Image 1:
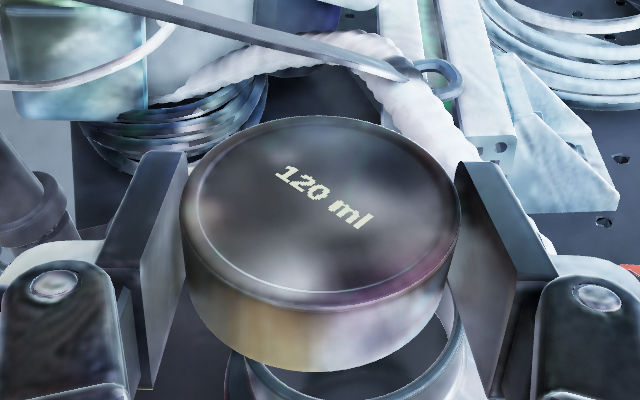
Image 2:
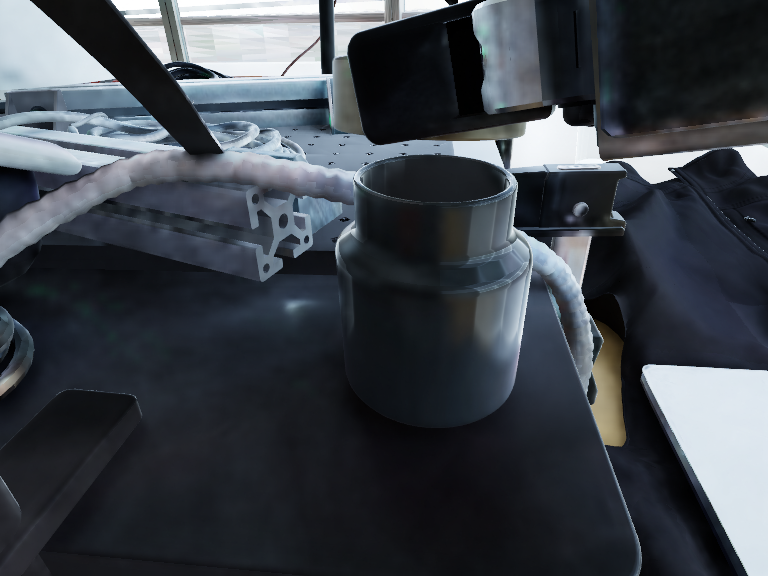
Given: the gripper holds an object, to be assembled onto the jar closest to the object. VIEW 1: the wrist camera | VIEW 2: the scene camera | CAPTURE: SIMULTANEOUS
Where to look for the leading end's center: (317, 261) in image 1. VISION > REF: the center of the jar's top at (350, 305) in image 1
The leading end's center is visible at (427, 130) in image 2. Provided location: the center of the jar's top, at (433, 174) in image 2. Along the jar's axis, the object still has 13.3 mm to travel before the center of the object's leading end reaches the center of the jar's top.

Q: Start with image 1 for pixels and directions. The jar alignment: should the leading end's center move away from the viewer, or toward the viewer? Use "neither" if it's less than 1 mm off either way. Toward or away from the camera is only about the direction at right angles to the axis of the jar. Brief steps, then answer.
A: Image 1: leading end at (317, 261), jar at (350, 305)
Image 2: leading end at (427, 130), jar at (433, 174)
Let g be the gap along the axis, d the offset away from image 1's camera, and s the offset to the right in image 1
s ≈ -5.6 mm
In image 1 it looks 8.6 mm out along the axis: 0.62 g + 0.78 d + 0.03 s = 8.6
In image 2 it looks 11.1 mm out along the axis: 0.95 g + 0.07 d + 0.29 s = 11.1
Solving: g = 13.3 mm, d = 0.6 mm
So: neither
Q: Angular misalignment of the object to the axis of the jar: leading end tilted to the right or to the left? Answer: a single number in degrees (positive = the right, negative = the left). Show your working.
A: Leading end at (317, 261)
10 mm back along its center line: (320, 222)
If it were straight, that would be at (312, 223)
The difference has a component of 8.0 px to the right
At about 5.63 px/mm, that's 8.0 / 5.63 = 1.4 mm
Its tail end leans asin(1.4 / 10) = 8° that way, so its leading end points to the left
So: -8
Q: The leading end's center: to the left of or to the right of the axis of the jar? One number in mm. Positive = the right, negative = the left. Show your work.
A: Leading end at (317, 261), jar at (350, 305)
Gap along the axis ≈ 13.3 mm
Pushed straight on, it lands at (322, 305)
Its miss has a component of 27.9 px to the left
Scale that way ≈ 4.98 px/mm
Offset = 27.9 / 4.98 = 5.6 mm
So: -5.6
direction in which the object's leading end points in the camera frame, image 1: [-0.06, 0.75, 0.66]
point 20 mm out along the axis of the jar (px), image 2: (435, 99)
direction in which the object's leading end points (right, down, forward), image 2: [-0.02, 0.92, 0.39]
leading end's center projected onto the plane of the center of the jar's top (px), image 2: (425, 180)
